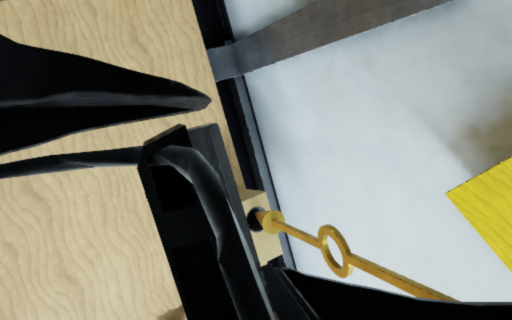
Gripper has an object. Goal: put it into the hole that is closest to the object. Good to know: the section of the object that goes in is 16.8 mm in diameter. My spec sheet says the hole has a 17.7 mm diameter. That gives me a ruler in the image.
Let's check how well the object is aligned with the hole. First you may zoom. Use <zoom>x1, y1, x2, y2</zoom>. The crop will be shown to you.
<zoom>210, 170, 310, 270</zoom>
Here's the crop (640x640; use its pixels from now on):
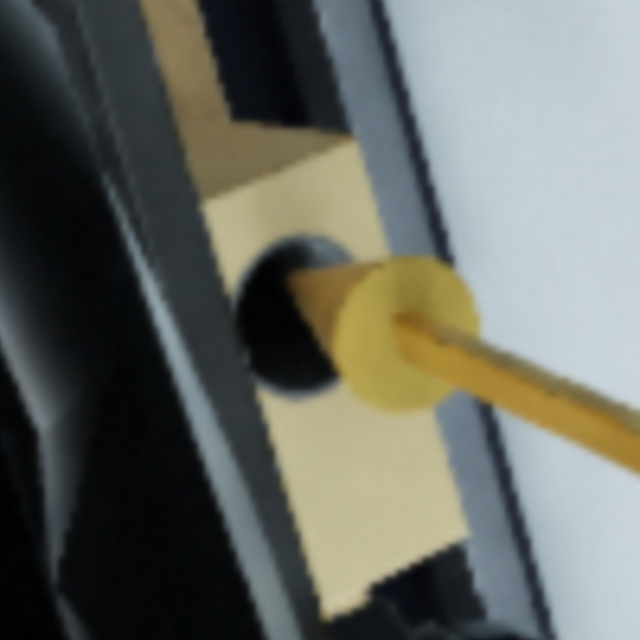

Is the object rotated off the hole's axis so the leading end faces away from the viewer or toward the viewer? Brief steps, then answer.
Leading end at (293, 281)
50 mm back along its center line: (471, 364)
If it were straight, that would be at (537, 331)
The difference has a component of 54.7 px toward the viewer
At about 8.24 px/mm, that's 54.7 / 8.24 = 6.6 mm
Its back end leans asin(6.6 / 50) = 8° that way, so its leading end points away from the viewer
So: away

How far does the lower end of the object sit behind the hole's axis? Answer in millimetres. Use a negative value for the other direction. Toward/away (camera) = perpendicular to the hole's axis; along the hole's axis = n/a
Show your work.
Leading end at (293, 281), hole at (301, 317)
Gap along the axis ≈ 2.4 mm
Pushed straight in, it lands at (283, 279)
Its miss has a component of 25.4 px toward the viewer
Scale that way ≈ 7.37 px/mm
Offset = 25.4 / 7.37 = 3.4 mm
So: -3.4

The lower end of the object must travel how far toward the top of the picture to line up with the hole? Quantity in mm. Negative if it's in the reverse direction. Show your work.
Leading end at (293, 281), hole at (301, 317)
Gap along the axis ≈ 2.4 mm
Pushed straight in, it lands at (283, 279)
Its miss has a component of 33.2 px toward the top of the picture
Scale that way ≈ 8.59 px/mm
Offset = 33.2 / 8.59 = 3.9 mm
So: -3.9

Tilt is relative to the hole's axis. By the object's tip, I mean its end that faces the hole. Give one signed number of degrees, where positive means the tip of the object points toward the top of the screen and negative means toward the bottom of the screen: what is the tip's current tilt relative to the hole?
5
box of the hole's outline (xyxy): [235, 241, 365, 392]
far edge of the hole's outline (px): (364, 330)
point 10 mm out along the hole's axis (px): (344, 327)
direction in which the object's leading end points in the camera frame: [-0.35, -0.05, 0.93]
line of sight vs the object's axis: 23 deg
